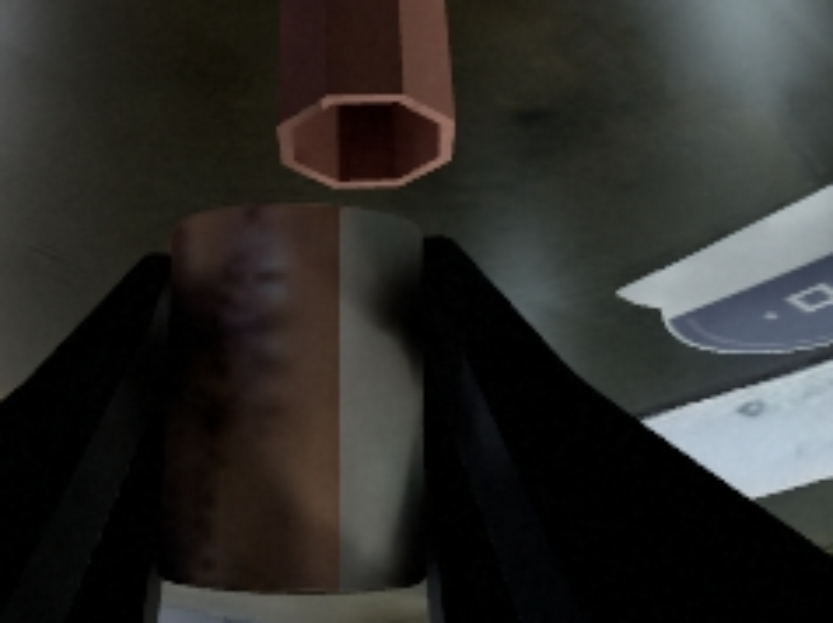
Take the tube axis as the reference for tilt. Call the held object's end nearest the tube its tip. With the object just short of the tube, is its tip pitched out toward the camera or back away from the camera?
Out toward the camera

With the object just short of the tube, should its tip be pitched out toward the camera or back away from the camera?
Back away from the camera

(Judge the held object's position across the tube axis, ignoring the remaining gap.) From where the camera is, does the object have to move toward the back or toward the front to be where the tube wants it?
back

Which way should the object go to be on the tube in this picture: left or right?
right

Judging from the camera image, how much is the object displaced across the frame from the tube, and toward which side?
7.5 mm toward the left

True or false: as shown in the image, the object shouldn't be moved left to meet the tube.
True
